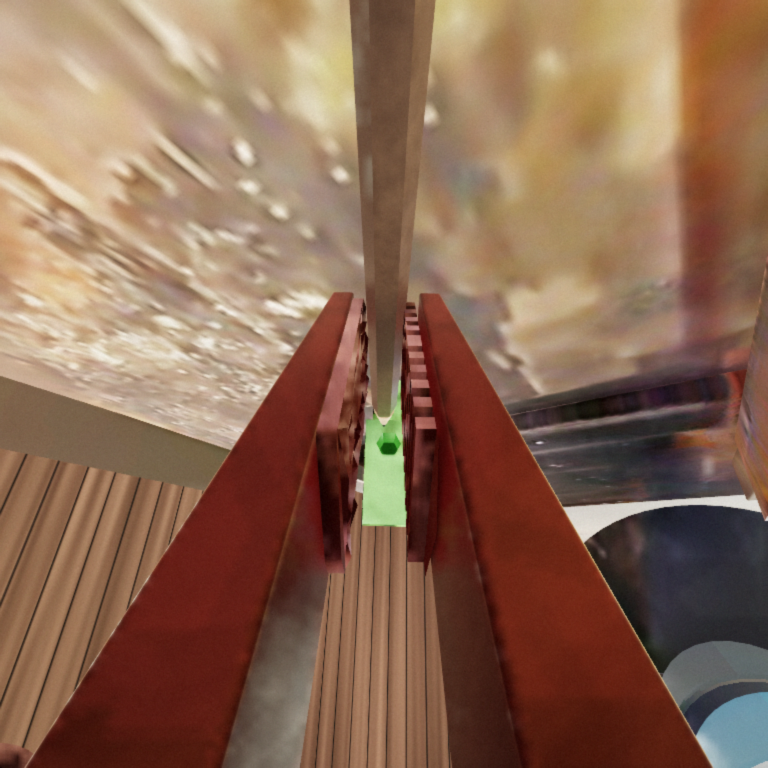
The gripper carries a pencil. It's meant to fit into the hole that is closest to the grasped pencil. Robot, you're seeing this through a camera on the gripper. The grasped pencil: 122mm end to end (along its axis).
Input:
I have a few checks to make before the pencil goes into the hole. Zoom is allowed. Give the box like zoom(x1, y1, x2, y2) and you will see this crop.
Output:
zoom(330, 400, 430, 500)
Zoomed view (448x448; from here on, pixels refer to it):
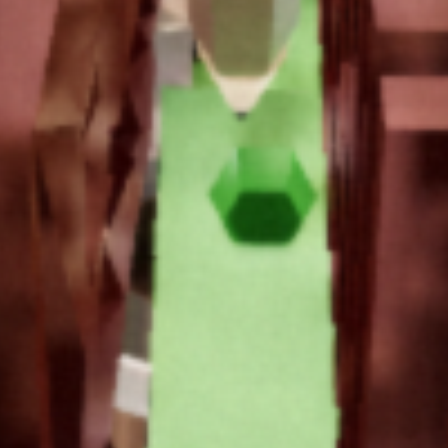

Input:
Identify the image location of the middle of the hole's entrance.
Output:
(262, 195)

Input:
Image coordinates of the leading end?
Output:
(241, 116)

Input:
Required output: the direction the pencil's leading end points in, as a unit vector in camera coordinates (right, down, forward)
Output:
[-0.01, 0.42, 0.91]

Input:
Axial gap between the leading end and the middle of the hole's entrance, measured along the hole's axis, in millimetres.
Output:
Hard to tell when looking along the axis: about 0 to 6 mm. A side view would settle it.

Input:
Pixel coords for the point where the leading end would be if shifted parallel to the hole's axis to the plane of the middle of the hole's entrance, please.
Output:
(241, 118)

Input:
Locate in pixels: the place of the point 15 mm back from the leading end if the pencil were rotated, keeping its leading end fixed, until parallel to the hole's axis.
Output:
(238, 80)

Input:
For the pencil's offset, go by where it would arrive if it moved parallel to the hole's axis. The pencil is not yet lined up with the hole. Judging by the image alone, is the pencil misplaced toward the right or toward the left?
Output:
Toward the left

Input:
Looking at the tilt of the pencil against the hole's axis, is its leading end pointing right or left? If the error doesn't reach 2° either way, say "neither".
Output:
neither

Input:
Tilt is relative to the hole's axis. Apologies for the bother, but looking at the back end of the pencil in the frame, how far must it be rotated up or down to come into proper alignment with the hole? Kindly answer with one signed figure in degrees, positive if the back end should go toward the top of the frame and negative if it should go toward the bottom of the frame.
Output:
-9°

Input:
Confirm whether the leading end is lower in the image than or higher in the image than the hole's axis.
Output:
Higher

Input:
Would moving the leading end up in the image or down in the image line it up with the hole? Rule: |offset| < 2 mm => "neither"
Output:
Down
